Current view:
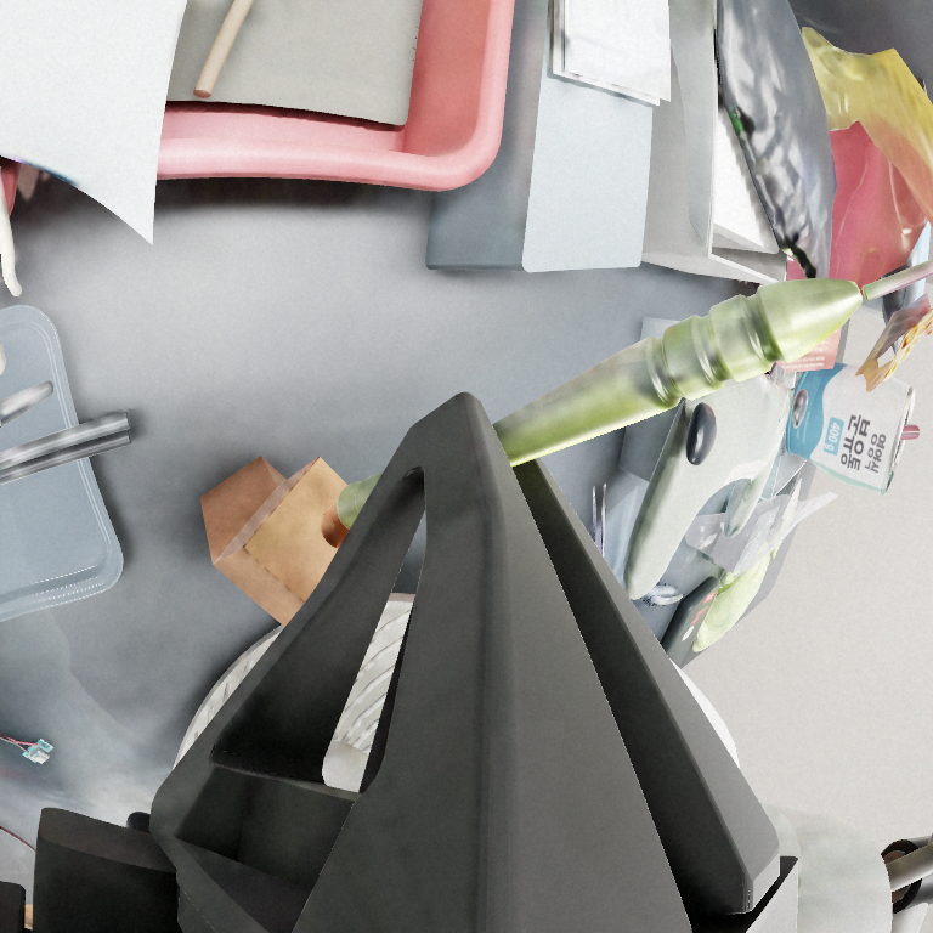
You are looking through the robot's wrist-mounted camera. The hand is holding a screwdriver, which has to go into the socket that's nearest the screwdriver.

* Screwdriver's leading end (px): (354, 509)
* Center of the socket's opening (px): (341, 526)
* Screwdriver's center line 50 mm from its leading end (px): (532, 430)
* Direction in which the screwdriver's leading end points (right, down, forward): [-0.69, 0.29, 0.66]
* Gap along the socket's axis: 15 mm
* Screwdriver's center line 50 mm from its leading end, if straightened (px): (529, 429)
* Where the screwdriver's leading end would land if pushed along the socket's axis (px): (324, 523)

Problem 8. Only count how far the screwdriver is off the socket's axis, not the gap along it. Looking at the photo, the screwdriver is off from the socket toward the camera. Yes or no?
Yes

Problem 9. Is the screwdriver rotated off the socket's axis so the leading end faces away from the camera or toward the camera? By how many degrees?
Toward, 1°

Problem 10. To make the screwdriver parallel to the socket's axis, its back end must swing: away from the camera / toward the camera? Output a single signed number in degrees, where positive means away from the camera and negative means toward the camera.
-1
